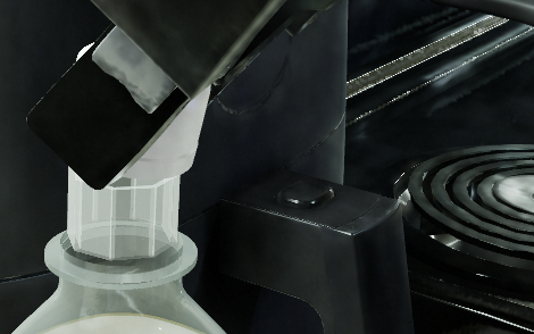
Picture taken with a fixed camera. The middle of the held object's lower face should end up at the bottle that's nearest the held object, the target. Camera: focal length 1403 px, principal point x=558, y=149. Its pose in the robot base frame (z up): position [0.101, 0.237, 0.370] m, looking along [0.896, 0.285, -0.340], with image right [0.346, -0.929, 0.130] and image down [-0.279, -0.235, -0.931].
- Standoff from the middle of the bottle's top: 5 mm

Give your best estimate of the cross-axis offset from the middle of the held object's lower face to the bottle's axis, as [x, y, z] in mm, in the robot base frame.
[0.0, 0.4, 0.0]
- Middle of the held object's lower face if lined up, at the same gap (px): x=124, y=146

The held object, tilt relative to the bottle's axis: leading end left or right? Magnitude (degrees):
11° left
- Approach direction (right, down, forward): [-0.13, 0.93, 0.34]
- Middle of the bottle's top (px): x=124, y=169

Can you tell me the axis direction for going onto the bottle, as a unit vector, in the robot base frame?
[0.00, 0.00, -1.00]

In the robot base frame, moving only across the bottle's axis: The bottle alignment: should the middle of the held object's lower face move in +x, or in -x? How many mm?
0 mm
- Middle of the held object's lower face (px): x=126, y=147
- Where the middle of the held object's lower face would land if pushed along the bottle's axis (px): x=125, y=169
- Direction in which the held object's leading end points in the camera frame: [-0.33, 0.87, 0.36]
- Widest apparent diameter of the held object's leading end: 138 px
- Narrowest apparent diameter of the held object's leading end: 58 px

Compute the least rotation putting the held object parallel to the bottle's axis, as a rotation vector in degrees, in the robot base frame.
[-12, -2, 0]
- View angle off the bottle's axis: 68°

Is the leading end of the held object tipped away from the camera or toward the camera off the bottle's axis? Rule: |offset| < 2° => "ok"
Away
